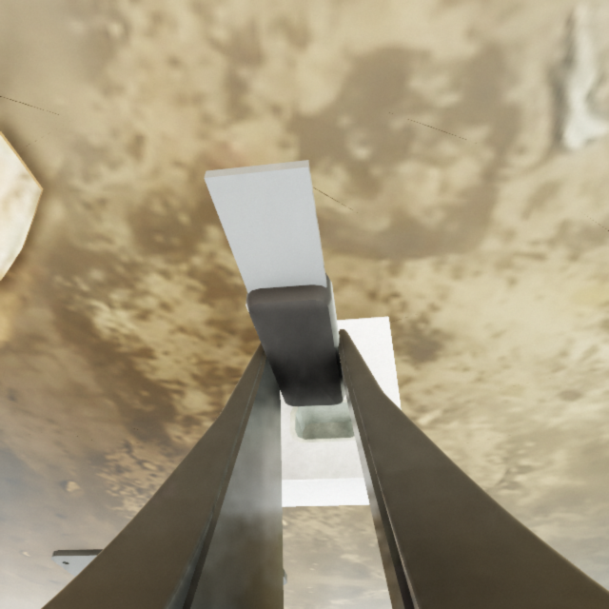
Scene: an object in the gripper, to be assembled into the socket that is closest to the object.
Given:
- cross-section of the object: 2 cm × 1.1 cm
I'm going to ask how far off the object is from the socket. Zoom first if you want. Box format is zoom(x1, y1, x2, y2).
zoom(200, 240, 440, 480)
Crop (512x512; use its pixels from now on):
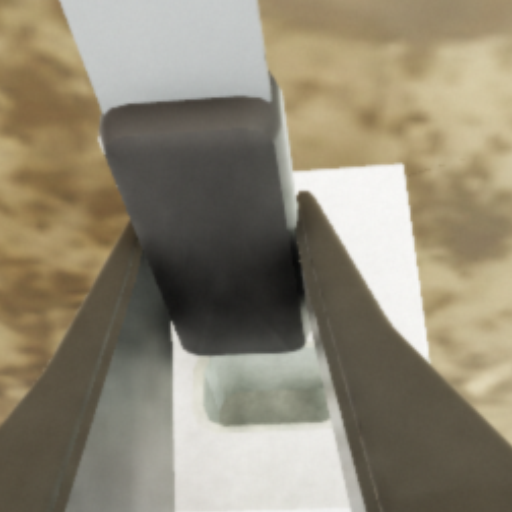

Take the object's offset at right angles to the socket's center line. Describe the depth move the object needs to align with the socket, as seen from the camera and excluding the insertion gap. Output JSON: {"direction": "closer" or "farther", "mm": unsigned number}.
{"direction": "closer", "mm": 7.9}

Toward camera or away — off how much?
7.9 mm away from the camera.
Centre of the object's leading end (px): [246, 328]

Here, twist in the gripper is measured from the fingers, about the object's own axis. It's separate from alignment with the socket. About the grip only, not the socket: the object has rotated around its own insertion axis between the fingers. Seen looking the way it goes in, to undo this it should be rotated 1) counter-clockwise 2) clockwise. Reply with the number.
1

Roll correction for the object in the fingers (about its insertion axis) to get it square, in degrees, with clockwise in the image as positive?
-6°
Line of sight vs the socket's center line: 23°
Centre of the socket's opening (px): [272, 385]

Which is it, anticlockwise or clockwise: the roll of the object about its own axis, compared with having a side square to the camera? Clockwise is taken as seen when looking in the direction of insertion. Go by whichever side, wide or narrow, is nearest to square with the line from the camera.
Clockwise
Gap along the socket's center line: 4.5 mm
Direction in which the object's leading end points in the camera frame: [0.14, 0.61, 0.78]

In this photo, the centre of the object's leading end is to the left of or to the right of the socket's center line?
Left

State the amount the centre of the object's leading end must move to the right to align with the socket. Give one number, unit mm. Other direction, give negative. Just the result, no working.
1.5
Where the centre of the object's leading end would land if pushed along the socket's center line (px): [250, 341]

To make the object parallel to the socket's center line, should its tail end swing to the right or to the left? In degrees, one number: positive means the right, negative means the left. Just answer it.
0
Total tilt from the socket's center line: 0°
